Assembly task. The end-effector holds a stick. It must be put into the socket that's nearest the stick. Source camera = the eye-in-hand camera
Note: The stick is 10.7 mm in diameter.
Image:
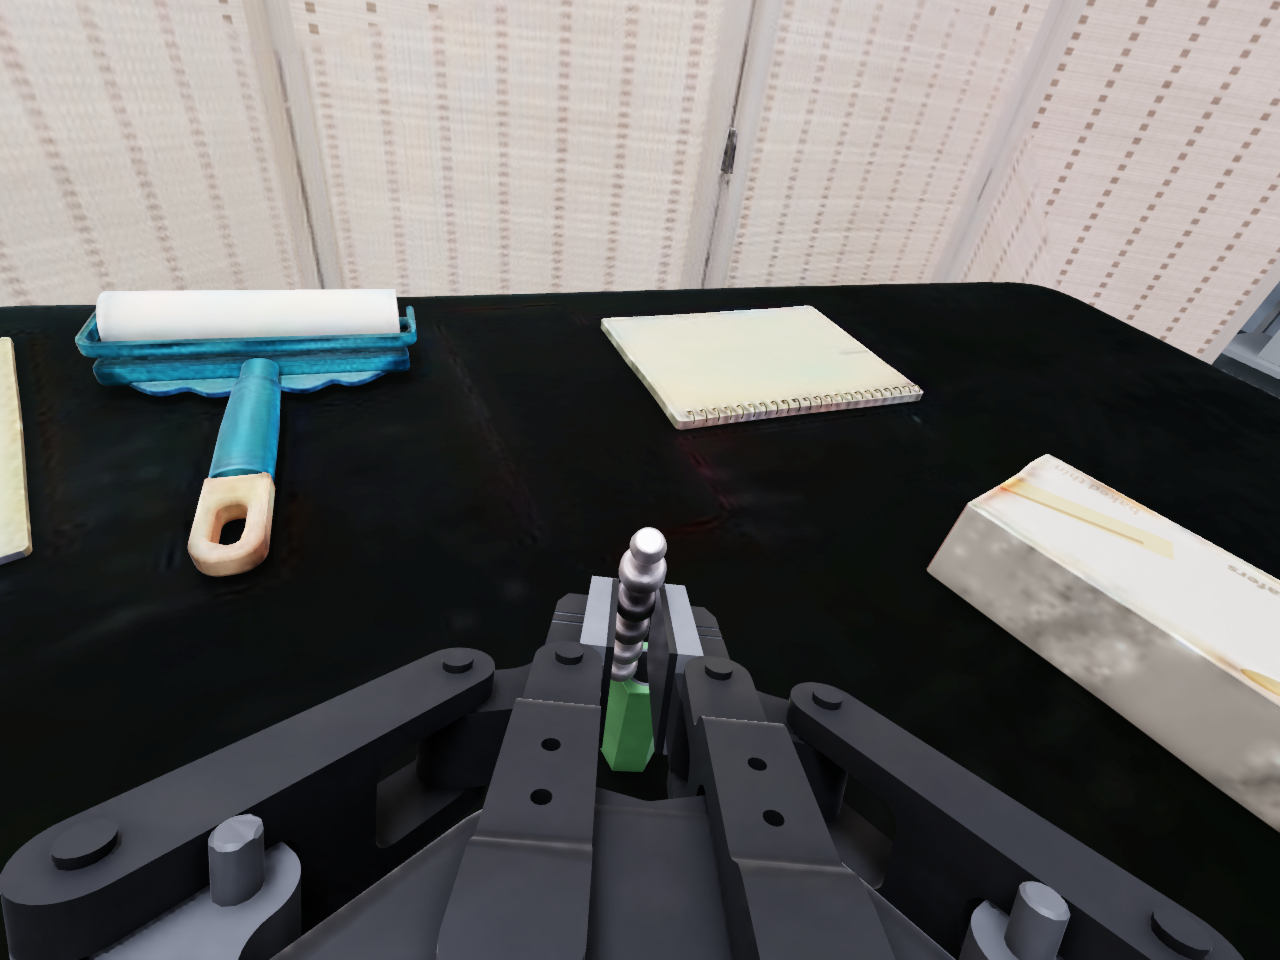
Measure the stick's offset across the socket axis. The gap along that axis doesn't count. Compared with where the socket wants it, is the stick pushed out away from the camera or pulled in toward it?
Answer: Pulled in
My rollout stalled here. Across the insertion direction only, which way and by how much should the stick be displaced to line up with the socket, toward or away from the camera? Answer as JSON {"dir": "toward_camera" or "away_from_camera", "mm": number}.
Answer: {"dir": "away_from_camera", "mm": 3.9}
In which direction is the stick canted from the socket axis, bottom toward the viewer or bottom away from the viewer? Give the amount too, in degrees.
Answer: Away, 15°
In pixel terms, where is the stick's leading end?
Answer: (619, 665)
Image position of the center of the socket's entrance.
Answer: (645, 666)
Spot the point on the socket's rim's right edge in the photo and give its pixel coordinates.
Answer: (663, 670)
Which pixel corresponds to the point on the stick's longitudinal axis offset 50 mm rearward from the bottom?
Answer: (635, 597)
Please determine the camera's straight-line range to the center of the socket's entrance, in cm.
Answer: 20.5 cm
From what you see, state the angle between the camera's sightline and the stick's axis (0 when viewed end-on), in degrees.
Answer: 19°
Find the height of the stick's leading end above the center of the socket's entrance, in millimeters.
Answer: 3.5 mm
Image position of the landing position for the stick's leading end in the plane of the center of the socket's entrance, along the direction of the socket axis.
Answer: (618, 671)
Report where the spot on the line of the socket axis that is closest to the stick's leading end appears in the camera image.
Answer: (647, 660)
